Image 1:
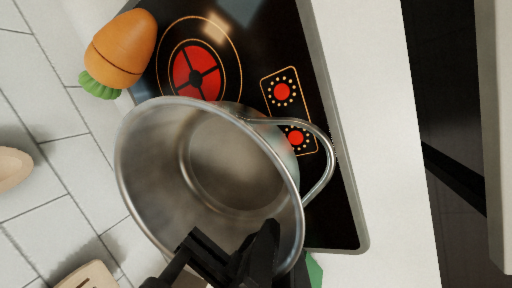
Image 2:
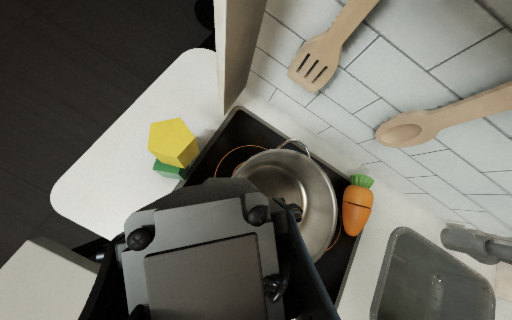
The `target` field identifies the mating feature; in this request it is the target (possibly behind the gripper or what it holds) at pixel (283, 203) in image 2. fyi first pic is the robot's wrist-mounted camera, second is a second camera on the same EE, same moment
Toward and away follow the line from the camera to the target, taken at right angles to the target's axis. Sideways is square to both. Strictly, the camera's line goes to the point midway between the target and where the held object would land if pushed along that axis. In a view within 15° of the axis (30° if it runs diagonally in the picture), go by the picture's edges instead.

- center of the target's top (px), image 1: (223, 136)
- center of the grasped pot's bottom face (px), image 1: (233, 167)
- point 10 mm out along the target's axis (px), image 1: (217, 140)
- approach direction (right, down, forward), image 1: [0.35, -0.33, 0.88]
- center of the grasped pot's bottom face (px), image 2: (269, 202)
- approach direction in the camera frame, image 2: [-0.22, 0.19, 0.96]
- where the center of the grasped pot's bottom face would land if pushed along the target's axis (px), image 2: (265, 201)
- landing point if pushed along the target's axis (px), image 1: (242, 158)

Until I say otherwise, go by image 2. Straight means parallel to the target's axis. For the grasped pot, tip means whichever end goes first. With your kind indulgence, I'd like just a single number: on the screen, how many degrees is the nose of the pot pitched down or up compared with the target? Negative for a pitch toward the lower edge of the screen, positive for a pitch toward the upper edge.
+2°

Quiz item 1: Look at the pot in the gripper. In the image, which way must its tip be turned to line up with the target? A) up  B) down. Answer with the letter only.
B

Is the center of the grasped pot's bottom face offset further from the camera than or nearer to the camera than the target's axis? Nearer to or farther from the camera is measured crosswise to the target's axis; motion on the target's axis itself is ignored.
nearer

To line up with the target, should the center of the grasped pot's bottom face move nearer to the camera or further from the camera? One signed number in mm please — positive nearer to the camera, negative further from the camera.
-27.1

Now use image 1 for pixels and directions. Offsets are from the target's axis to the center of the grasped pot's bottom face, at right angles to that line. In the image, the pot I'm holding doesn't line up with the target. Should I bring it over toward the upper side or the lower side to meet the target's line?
upper

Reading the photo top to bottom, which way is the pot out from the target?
Toward the bottom
